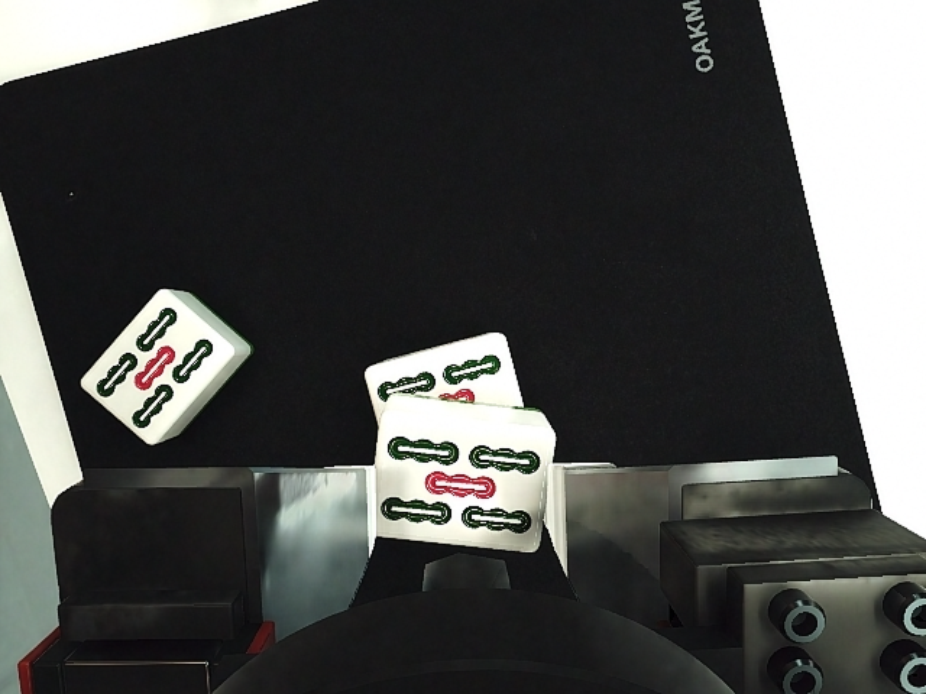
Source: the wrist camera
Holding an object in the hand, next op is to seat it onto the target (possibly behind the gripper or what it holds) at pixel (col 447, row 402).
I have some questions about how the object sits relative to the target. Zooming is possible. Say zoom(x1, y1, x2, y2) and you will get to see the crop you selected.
zoom(240, 200, 620, 580)
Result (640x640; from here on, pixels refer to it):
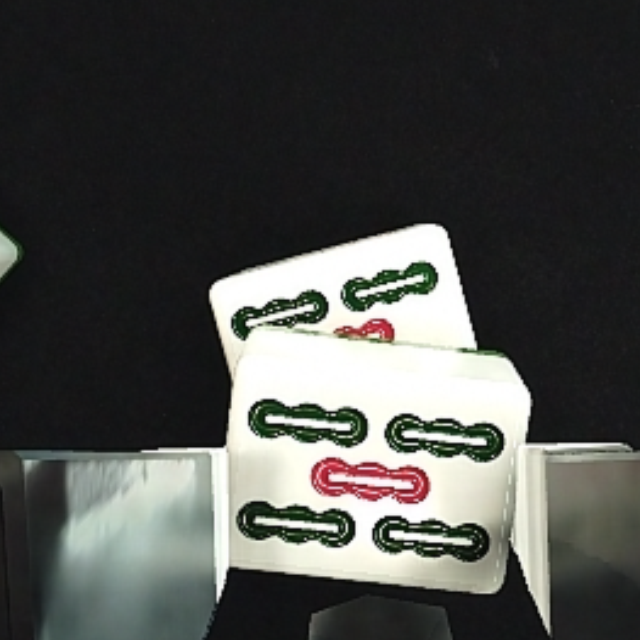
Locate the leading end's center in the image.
(369, 431)
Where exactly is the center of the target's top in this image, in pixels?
(348, 342)
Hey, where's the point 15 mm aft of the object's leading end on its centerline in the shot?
(371, 464)
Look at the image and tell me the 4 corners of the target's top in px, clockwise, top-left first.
(207, 281), (446, 223), (489, 402), (251, 459)
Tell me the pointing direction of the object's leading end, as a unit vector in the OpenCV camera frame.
[-0.02, -0.15, 0.99]
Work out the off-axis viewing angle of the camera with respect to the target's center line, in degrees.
7
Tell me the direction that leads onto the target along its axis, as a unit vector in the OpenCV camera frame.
[-0.01, -0.03, 1.00]
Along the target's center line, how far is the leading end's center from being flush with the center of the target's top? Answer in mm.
Unclear when looking along the axis: roughly 0 to 12 mm. A look from the side would settle it.
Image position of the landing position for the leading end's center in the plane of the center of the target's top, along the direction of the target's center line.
(369, 420)
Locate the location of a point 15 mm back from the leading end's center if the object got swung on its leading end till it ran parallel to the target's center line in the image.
(370, 452)
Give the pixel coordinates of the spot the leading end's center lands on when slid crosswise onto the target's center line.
(348, 348)
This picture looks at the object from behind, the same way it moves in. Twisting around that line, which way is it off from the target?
Clockwise.
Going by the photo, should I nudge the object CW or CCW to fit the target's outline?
Nudge it 20° CCW.
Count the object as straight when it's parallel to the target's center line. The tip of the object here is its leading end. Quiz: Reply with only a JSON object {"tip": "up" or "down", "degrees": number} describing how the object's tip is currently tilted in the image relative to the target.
{"tip": "up", "degrees": 7}
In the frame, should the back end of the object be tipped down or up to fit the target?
up
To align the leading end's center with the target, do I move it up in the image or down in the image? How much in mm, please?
14 mm up
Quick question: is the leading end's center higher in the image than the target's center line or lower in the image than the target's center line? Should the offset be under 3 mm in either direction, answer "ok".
Lower
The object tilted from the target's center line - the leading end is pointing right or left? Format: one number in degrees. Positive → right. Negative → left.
-1
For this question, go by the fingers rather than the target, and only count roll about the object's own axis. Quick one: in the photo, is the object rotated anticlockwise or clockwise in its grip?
It's rotated clockwise in its grip.
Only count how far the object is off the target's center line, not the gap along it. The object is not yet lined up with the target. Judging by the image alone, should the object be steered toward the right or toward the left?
Toward the left
